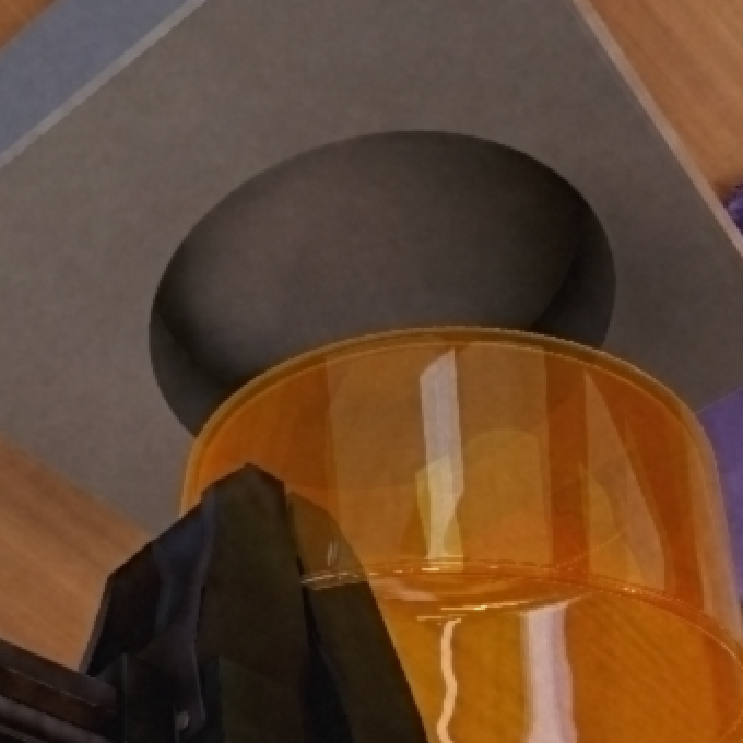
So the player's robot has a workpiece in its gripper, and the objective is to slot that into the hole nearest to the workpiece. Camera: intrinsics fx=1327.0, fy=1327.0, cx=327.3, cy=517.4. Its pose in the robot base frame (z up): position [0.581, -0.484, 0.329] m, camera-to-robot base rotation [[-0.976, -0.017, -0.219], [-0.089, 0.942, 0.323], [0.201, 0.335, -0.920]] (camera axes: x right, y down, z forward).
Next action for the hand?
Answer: Tilt the workpiece's back end 11 degrees right and 6 degrees closer to the camera, pivoting on its leading end. Shift the workpiece 4.1 mm left and 3.4 mm farther from the camera. Then push it straight in.

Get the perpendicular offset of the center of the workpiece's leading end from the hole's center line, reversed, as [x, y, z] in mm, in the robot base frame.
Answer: [2.5, 4.1, -2.3]

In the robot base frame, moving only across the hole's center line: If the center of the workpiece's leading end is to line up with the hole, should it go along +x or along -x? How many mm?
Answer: +x, 2.5 mm

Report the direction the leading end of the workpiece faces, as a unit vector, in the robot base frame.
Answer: [-0.14, -0.64, -0.76]

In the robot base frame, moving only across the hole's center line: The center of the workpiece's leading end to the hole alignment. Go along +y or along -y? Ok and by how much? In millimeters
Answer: +y, 4.1 mm

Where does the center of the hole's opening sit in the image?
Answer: (384, 334)

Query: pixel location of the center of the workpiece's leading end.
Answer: (446, 484)

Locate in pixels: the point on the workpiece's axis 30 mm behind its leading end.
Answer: (448, 659)

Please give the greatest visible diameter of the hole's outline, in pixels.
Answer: 473 px

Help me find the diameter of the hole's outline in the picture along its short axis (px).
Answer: 348 px

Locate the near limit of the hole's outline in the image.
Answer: (335, 141)

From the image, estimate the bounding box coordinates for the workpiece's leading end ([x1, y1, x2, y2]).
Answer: [192, 319, 707, 603]

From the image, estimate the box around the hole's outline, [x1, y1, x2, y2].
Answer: [148, 130, 615, 489]

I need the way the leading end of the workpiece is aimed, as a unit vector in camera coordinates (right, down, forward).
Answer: [0.04, -0.85, 0.52]

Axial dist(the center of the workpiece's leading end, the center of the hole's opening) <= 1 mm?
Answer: no

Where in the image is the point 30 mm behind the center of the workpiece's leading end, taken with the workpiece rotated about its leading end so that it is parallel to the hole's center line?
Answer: (486, 642)

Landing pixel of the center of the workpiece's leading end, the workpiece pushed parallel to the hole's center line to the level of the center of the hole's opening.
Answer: (403, 314)
